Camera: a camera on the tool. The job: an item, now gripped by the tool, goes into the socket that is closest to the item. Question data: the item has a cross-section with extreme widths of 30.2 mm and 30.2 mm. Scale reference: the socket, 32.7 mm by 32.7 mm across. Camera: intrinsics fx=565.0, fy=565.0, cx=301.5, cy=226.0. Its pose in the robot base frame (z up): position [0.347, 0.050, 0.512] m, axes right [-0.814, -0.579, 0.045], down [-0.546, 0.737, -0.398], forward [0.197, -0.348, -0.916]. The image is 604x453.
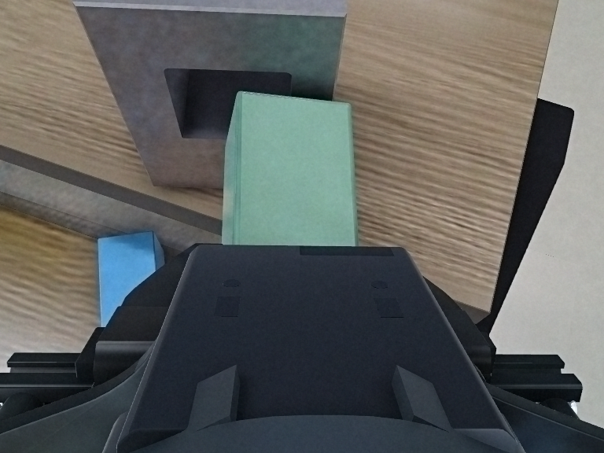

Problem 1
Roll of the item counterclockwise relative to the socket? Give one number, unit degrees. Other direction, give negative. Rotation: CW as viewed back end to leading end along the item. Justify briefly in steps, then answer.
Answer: Across its leading end, its midline runs from (230, 118) to (336, 129)
Matched to the socket, that would run from (230, 124) to (338, 124)
So it's rolled about 11° clockwise
Final answer: -11
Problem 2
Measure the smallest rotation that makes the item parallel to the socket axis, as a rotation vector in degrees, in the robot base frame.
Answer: [3, 2, -2]
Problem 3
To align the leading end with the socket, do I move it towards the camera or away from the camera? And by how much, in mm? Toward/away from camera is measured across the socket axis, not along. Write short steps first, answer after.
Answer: Leading end at (284, 124), socket at (232, 108)
Gap along the axis ≈ 4.0 mm
Pushed straight in, it lands at (284, 112)
Its miss has a component of 0.2 px away from the camera
Scale that way ≈ 2.08 px/mm
Offset = 0.2 / 2.08 = 0.1 mm
Final answer: Towards, 0.1 mm
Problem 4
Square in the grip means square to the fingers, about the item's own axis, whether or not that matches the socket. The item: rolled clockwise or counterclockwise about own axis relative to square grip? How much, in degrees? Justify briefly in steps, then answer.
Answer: Across its leading end, its midline runs from (230, 118) to (336, 129)
Square in the fingers, that would run from (230, 123) to (338, 124)
So it's rolled about 10° clockwise
Final answer: Clockwise, 10°
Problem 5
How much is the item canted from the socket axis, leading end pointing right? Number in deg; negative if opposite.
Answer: -2
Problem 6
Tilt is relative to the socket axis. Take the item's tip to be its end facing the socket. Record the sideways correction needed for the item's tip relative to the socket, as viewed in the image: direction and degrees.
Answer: Right, 2°
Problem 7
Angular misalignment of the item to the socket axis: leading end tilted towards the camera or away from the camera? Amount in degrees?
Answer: Towards, 3°
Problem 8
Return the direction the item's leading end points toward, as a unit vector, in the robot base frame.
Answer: [0.59, -0.80, 0.06]
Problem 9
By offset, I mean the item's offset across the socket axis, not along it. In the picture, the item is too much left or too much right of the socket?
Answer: Too much right
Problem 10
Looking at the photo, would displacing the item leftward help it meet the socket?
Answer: Yes
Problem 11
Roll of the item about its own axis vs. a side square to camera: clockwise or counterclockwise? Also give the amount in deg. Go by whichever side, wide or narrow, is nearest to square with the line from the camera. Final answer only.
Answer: Clockwise, 12°
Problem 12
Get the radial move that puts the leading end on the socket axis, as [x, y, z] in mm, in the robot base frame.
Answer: [12.2, 8.4, 1.0]
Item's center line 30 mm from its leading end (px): (285, 225)
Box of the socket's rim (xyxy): [162, 67, 292, 141]
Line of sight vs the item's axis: 60°
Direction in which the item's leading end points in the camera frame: [-0.02, -0.94, 0.35]
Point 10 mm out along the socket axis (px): (229, 139)
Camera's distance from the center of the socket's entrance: 16.2 cm
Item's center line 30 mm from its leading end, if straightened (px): (281, 222)
